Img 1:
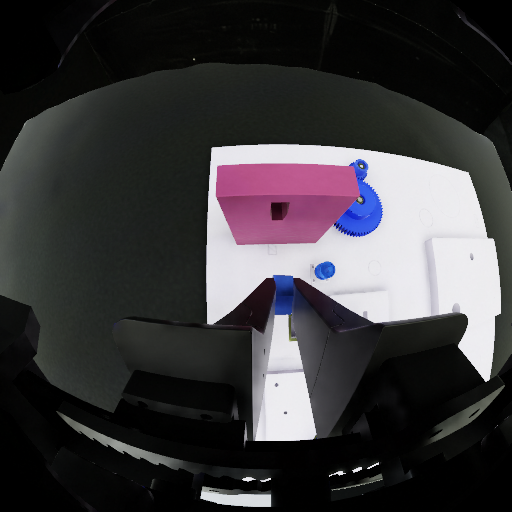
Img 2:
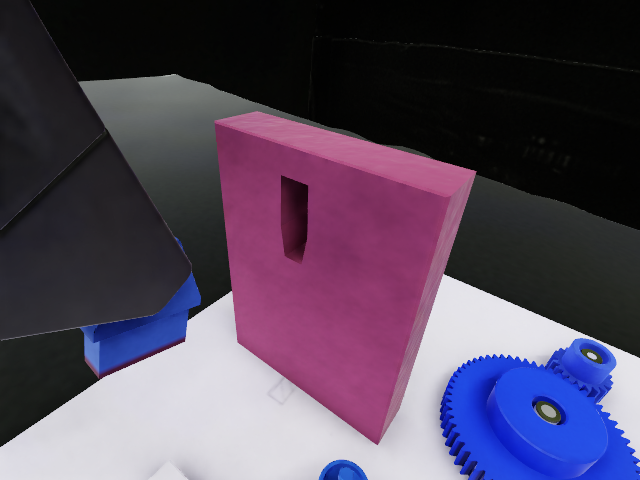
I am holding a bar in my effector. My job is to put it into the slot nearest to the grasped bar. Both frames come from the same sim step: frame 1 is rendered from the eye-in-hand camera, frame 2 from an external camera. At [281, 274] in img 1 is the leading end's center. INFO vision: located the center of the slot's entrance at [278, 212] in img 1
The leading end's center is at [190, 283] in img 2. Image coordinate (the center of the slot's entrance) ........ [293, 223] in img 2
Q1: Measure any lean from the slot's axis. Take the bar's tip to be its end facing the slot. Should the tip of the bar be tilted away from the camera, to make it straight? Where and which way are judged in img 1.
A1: No
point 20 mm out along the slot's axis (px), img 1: [280, 246]
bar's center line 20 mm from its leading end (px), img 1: [282, 310]
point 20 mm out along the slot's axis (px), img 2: [242, 253]
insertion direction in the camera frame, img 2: [0.60, -0.41, 0.69]
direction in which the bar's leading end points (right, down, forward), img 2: [0.59, -0.16, 0.79]
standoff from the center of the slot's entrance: 35 mm
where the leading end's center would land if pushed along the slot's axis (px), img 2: [293, 223]
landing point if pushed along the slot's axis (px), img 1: [278, 212]
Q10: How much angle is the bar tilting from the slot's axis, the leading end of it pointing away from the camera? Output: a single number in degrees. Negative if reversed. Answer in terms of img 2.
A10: 9
